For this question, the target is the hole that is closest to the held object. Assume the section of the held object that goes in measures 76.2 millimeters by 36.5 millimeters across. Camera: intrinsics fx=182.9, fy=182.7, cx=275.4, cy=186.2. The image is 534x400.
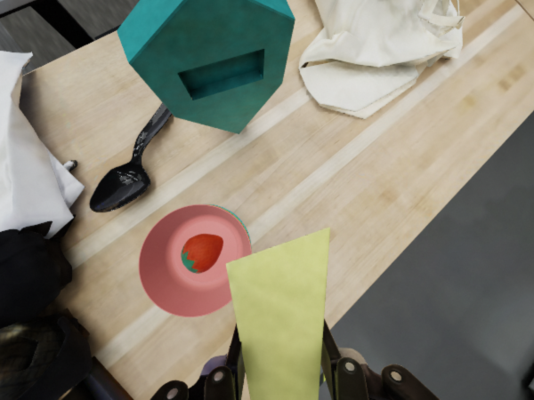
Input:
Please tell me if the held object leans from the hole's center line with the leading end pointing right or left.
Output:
Right

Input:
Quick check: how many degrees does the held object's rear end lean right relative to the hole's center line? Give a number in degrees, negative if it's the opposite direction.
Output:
-4

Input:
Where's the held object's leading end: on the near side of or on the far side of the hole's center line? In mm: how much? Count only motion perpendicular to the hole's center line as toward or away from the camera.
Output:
Near side, 17 mm

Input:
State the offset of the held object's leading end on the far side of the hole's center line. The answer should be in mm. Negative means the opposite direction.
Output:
-17

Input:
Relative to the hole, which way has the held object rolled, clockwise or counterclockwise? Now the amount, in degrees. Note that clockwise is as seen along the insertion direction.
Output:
Counterclockwise, 2°

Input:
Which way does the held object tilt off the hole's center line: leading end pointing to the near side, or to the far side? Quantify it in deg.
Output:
Far side, 14°

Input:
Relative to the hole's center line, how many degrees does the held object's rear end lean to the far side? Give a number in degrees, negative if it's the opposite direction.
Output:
-14
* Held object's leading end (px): [279, 245]
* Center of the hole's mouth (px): [226, 76]
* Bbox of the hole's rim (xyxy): [177, 48, 264, 100]
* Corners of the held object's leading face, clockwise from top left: [225, 263], [330, 226], [319, 231], [236, 260]
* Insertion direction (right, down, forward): [-0.39, -0.92, 0.09]
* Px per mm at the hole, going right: 1.1
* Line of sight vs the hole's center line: 52°
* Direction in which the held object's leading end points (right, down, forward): [-0.32, -0.89, 0.32]
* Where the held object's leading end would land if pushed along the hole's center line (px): [206, 67]
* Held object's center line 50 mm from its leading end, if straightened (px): [304, 307]
